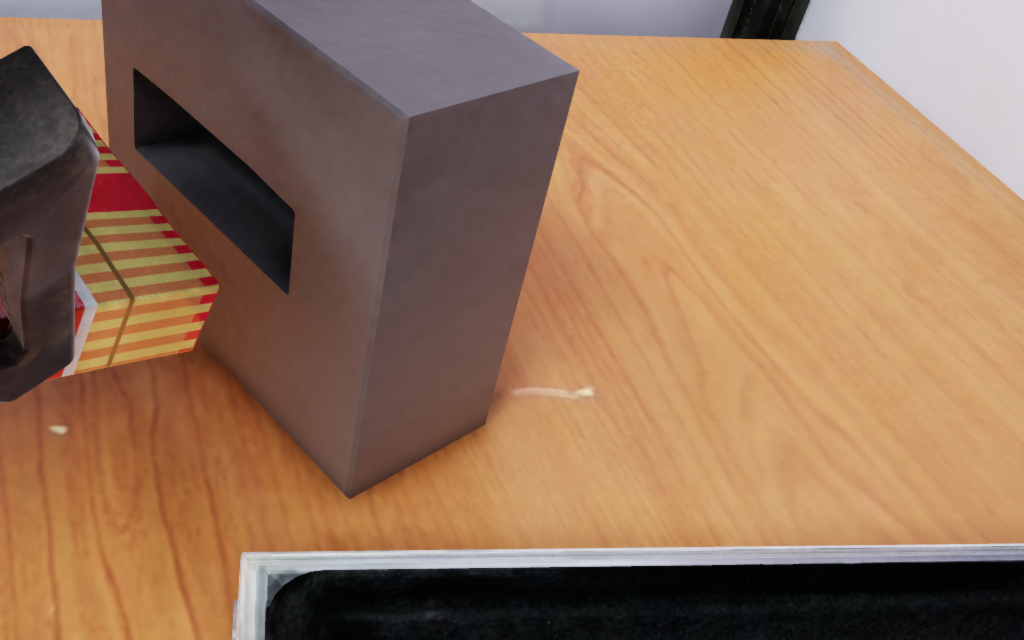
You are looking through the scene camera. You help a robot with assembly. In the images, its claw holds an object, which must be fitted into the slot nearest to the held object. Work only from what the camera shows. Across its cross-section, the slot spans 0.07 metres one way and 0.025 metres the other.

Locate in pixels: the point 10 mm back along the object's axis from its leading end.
x=95, y=227
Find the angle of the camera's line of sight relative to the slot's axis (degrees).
64
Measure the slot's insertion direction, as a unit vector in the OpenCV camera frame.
[0.71, -0.33, 0.63]
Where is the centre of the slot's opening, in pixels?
x=207, y=175
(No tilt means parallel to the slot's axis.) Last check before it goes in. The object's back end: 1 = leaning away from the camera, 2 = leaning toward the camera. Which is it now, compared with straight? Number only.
2
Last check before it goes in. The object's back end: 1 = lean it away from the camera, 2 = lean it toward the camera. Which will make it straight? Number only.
1
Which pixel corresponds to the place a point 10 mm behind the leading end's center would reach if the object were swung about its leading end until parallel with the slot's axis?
x=93, y=235
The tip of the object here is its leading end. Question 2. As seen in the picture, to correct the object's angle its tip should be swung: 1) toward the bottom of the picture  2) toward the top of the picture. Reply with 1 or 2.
2
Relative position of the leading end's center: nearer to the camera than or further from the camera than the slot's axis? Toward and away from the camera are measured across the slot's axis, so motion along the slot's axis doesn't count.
Further
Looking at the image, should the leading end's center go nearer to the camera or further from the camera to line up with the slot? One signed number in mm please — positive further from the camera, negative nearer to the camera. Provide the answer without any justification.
-6.7
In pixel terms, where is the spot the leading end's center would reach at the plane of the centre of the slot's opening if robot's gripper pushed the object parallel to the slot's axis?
x=203, y=203
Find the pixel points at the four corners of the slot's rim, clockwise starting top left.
x=132, y=62, x=295, y=207, x=288, y=296, x=135, y=148
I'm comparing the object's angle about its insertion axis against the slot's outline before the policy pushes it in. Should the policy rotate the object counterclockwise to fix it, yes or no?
Yes.
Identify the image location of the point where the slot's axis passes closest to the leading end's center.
x=136, y=194
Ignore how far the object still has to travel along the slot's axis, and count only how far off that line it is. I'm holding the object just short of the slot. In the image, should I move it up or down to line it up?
up
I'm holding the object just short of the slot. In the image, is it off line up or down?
down
